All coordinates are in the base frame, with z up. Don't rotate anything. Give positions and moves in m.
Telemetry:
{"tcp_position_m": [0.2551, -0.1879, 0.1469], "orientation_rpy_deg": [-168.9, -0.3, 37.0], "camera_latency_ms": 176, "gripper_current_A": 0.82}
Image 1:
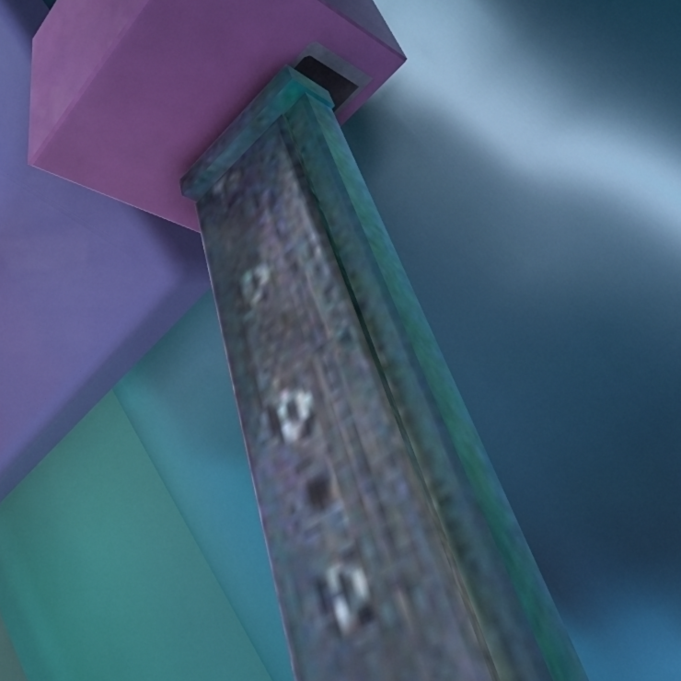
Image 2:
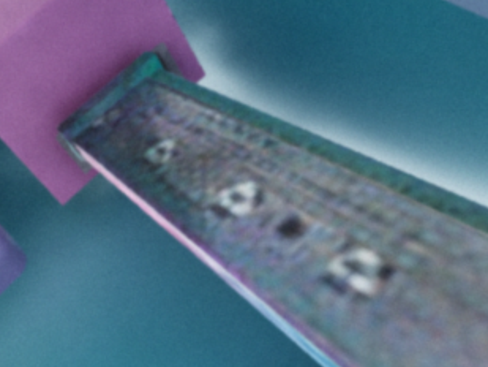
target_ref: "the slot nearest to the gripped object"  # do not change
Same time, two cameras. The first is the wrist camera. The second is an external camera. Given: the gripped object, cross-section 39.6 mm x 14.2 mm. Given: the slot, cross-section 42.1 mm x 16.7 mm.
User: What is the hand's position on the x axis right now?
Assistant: 0.2551 m
